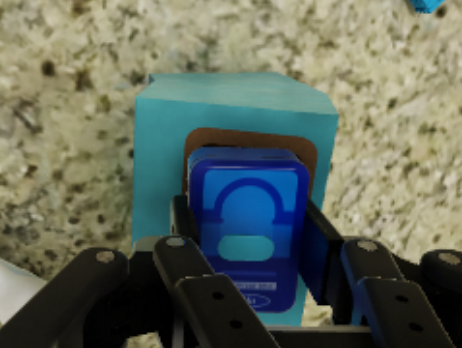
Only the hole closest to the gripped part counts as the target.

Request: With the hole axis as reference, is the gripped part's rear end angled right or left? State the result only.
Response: right
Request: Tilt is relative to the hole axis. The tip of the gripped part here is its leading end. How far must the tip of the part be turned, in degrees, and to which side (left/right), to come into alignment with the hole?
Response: 11.1 degrees, right
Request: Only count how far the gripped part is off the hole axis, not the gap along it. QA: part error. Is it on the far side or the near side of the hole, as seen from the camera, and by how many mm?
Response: Near side, 2.6 mm
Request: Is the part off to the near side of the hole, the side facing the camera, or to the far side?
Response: near
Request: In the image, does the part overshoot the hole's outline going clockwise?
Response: No.
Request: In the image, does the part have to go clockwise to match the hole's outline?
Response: Yes.
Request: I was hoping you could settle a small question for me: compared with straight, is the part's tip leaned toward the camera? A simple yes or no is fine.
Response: No
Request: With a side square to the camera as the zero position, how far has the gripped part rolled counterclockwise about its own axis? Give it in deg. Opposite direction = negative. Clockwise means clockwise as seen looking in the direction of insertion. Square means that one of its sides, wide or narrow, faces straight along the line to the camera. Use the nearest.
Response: -21.0
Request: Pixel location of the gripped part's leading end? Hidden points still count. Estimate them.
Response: (237, 218)
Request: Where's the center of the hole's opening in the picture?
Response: (241, 216)
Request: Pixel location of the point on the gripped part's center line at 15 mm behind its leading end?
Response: (244, 237)
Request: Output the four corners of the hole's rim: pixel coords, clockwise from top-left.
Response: (195, 141), (305, 153), (284, 287), (186, 271)
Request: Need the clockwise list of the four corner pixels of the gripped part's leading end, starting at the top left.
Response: (188, 145), (297, 147), (282, 286), (183, 283)
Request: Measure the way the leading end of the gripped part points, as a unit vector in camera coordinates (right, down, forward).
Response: [0.04, -0.29, 0.96]
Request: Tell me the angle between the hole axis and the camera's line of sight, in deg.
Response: 27.1°
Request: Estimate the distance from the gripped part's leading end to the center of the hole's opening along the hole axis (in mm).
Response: 7.2 mm
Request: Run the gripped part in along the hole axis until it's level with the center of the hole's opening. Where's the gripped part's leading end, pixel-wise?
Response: (238, 210)
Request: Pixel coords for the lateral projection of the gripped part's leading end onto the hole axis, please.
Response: (240, 225)
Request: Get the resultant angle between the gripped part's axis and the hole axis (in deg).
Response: 11.6°
